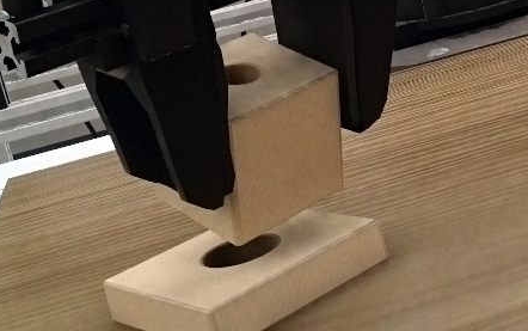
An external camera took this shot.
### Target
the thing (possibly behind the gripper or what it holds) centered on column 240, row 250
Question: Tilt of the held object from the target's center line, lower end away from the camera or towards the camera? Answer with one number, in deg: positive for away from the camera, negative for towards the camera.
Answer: +17
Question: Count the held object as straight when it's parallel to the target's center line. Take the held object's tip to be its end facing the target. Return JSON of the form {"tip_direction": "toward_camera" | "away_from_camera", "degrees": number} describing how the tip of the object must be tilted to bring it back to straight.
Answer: {"tip_direction": "toward_camera", "degrees": 17}
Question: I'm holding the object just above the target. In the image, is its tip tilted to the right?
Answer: No
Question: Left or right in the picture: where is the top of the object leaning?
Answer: Right
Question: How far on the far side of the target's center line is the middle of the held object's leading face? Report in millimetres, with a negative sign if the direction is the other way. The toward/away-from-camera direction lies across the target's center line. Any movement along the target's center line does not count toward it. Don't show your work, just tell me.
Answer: +3.5
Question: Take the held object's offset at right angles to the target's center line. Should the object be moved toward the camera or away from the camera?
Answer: toward the camera
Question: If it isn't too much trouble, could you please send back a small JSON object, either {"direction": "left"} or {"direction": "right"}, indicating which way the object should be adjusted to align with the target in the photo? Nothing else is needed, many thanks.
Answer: {"direction": "left"}
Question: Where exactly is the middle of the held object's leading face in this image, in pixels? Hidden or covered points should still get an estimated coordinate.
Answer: [250, 191]
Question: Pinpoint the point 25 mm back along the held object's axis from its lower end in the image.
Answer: [241, 92]
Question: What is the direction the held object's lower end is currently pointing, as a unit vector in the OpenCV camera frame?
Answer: [0.00, 0.90, 0.43]
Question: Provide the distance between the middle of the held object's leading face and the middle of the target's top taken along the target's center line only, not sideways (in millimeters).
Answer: 11.2 mm
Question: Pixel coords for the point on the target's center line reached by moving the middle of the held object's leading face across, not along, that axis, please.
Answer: [227, 202]
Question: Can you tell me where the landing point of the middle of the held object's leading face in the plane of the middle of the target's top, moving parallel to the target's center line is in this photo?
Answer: [263, 238]
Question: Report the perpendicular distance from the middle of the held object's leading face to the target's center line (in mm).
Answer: 6.5 mm
